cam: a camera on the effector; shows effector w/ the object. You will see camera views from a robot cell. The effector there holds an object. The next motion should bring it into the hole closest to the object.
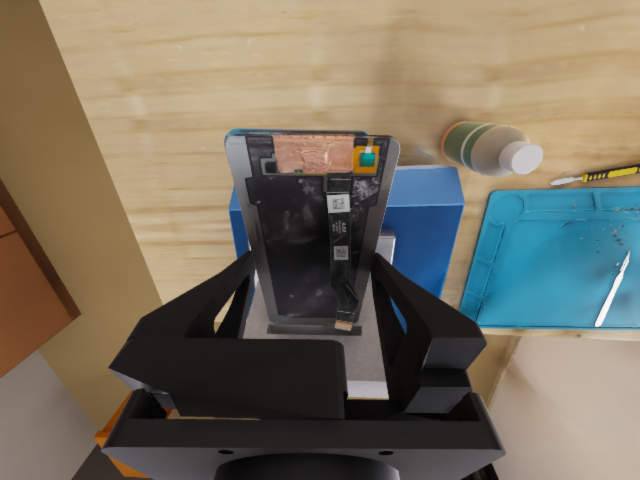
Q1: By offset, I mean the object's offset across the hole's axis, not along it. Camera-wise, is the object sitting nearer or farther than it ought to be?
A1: farther

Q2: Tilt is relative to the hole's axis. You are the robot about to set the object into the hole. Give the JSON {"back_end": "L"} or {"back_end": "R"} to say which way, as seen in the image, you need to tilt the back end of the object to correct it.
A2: {"back_end": "L"}

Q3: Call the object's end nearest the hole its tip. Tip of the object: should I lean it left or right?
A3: Right.

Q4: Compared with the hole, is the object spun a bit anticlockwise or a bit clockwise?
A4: anticlockwise

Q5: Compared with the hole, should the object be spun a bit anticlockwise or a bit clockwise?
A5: clockwise
